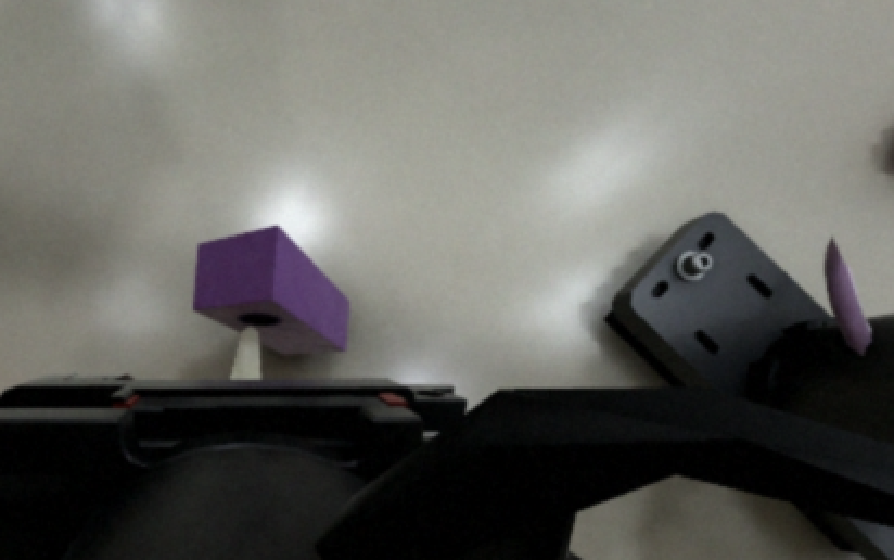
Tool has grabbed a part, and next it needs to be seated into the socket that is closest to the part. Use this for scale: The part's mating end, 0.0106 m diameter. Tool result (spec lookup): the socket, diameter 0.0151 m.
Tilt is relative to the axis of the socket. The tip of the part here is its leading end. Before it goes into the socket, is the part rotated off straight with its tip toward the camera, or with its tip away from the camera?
It's rotated with its tip away from the camera.
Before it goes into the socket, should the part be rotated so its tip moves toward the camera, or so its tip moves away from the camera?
It should be rotated so its tip moves toward the camera.
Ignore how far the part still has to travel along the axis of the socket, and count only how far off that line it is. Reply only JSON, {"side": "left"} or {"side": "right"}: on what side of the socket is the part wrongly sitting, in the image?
{"side": "left"}
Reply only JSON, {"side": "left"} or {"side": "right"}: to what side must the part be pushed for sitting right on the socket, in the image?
{"side": "right"}
